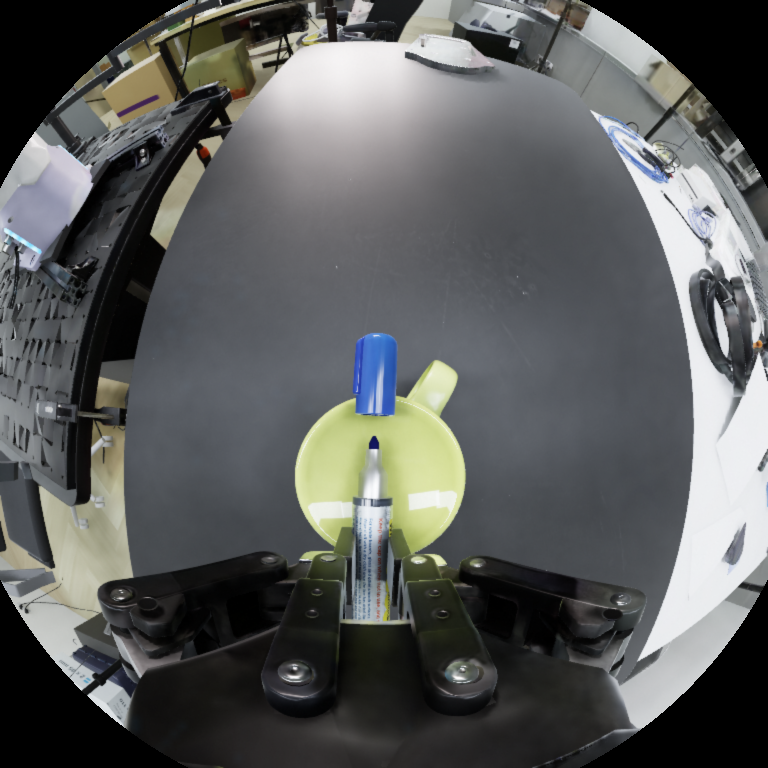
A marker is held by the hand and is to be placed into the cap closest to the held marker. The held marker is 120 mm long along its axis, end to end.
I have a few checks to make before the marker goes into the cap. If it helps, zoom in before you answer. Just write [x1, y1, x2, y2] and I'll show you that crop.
[330, 390, 430, 490]
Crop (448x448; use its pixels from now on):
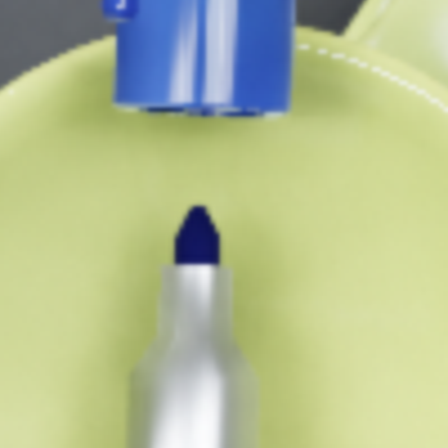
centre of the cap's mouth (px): (201, 112)
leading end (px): (198, 204)
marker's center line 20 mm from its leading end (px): (193, 404)
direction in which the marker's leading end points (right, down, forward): [0.02, -0.96, 0.26]
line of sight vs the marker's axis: 85 degrees
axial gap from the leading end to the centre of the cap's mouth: 9.2 mm
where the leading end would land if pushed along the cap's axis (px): (202, 112)
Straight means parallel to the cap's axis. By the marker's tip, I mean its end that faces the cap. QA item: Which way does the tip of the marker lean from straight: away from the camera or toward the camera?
The tip leans 6° away from the camera.
